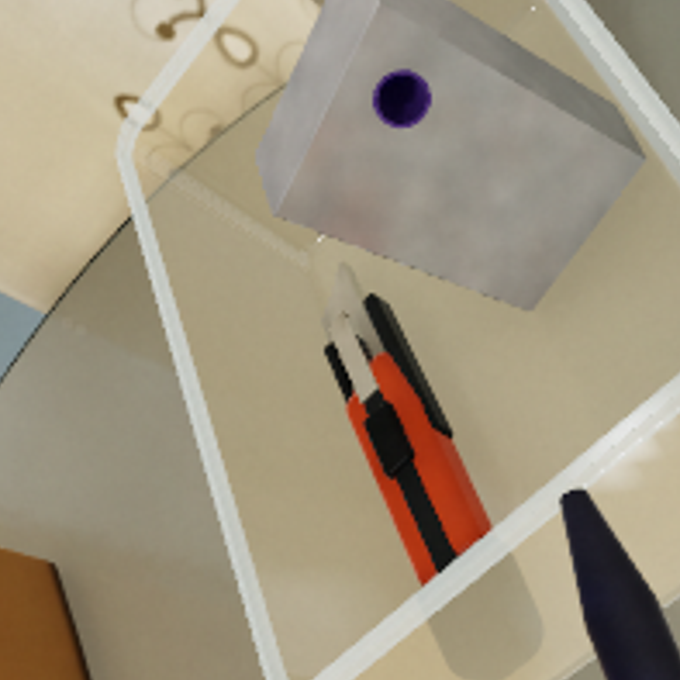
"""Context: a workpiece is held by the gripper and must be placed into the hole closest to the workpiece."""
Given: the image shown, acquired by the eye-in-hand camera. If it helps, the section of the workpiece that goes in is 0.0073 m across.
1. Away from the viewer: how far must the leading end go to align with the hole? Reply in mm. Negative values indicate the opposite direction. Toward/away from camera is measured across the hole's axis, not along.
+2.3
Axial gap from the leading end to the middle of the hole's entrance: 90.3 mm
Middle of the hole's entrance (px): [402, 99]
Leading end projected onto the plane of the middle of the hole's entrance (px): [398, 87]
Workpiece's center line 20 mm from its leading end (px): [624, 620]
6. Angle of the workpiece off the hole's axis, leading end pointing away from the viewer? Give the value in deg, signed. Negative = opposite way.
-5
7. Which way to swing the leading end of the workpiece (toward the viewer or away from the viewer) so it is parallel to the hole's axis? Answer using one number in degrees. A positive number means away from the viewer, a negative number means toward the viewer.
+5
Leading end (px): [570, 490]
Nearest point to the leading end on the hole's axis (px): [573, 499]
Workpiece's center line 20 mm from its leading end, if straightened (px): [624, 615]
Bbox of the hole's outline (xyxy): [377, 74, 426, 124]
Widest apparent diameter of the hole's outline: 50 px
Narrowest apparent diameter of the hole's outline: 48 px
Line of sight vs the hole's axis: 34°
